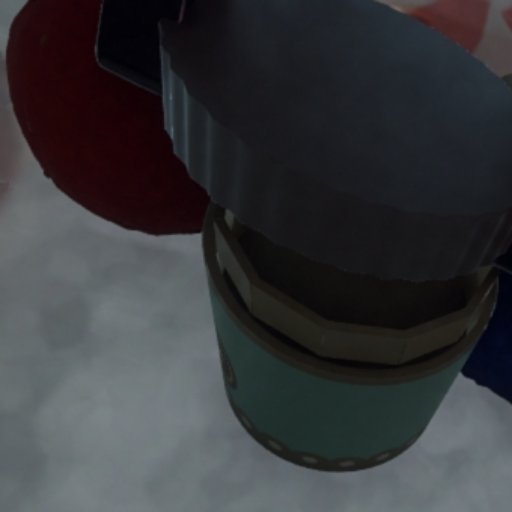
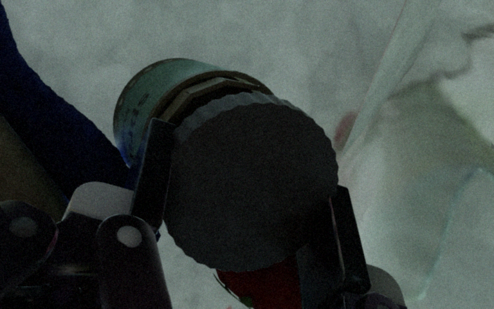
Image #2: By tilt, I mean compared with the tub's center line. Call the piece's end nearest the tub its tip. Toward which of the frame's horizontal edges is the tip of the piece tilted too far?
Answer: Toward the top edge
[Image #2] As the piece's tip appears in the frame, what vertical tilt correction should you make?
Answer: Tip tilted down
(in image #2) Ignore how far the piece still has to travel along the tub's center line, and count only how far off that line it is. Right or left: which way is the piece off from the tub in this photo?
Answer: It's off to the right.
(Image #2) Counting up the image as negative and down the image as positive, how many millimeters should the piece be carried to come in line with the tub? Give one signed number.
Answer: -5 mm
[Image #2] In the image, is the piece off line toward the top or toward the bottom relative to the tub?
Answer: Toward the bottom
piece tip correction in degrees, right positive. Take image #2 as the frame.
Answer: -6.6
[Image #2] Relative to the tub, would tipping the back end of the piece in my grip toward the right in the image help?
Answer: Yes
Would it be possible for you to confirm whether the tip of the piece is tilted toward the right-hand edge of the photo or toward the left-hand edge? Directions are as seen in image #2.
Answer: It is tilted toward the right-hand edge.
